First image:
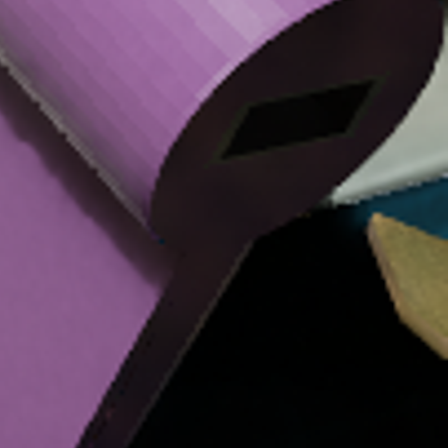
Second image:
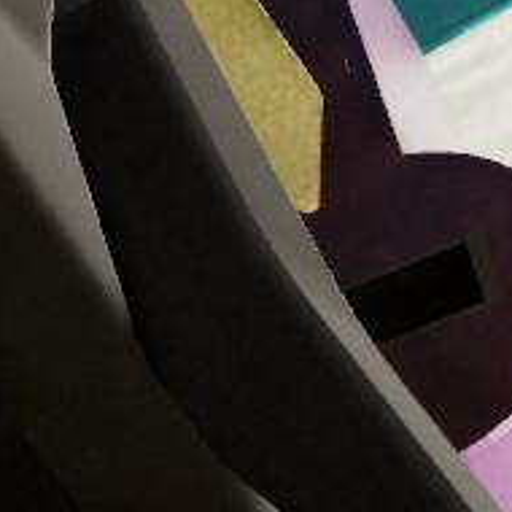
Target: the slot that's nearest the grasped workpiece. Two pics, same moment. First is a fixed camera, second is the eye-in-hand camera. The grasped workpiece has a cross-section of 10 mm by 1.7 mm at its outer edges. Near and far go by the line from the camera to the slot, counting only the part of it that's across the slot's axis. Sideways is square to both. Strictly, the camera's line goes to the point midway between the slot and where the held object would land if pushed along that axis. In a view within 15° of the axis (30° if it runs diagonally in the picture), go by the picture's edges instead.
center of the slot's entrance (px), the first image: [298, 119]
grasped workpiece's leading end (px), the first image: [372, 223]
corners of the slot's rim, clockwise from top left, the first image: [251, 105], [376, 79], [344, 132], [220, 159]
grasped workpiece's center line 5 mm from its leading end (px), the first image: [415, 261]
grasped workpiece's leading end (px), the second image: [308, 202]
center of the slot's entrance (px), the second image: [382, 308]
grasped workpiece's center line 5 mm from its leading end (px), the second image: [279, 162]
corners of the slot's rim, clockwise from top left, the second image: [284, 316], [465, 241], [484, 301], [297, 376]
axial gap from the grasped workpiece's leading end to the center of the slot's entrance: 10.0 mm
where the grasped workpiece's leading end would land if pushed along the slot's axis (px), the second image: [366, 292]
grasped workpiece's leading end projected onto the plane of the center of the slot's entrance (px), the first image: [294, 135]

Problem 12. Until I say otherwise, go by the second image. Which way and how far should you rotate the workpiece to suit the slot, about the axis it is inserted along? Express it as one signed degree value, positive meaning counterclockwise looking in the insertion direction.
-11°

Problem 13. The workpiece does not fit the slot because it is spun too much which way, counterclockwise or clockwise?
counterclockwise

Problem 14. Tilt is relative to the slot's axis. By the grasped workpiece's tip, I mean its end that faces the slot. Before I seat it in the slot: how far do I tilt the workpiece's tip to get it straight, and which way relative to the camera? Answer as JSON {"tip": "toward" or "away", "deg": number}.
{"tip": "toward", "deg": 7}

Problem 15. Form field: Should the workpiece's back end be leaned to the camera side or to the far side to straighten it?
The back end should be leaned 7° to the far side.

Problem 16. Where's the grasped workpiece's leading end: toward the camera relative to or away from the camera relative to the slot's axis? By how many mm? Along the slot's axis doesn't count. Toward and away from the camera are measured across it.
away, 2.1 mm

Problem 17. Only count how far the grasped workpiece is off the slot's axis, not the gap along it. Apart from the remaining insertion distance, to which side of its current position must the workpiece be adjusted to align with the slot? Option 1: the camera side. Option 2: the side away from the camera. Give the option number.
1

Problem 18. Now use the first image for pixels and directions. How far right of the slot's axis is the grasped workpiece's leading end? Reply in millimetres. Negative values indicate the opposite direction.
-1.1

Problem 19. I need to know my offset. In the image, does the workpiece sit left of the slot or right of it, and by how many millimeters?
Left of it, 1.1 mm

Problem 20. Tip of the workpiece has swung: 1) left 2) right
1

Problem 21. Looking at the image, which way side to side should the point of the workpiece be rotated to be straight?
Right
